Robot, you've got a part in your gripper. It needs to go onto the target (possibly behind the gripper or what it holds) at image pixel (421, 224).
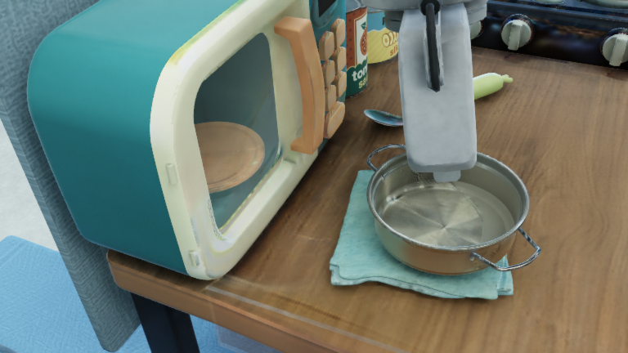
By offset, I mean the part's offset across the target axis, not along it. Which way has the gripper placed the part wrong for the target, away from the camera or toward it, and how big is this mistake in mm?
Toward the camera, 7 mm.
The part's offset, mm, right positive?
15 mm
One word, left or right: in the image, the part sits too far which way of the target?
right
